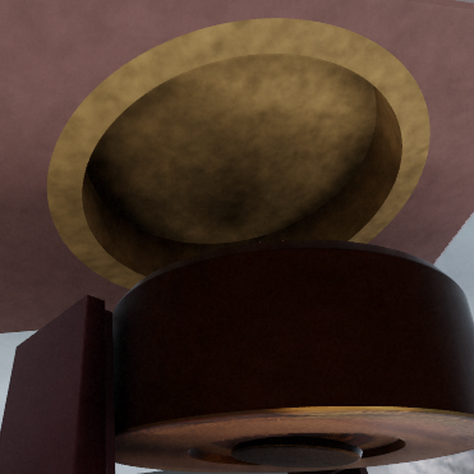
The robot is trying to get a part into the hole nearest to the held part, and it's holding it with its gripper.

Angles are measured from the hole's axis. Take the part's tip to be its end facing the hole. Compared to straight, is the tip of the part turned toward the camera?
Yes
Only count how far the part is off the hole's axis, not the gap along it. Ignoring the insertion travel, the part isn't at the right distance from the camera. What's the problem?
It's too far from the camera.
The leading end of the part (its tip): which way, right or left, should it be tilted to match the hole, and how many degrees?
Left, 12°
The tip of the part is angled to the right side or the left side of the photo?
It is angled to the right side.
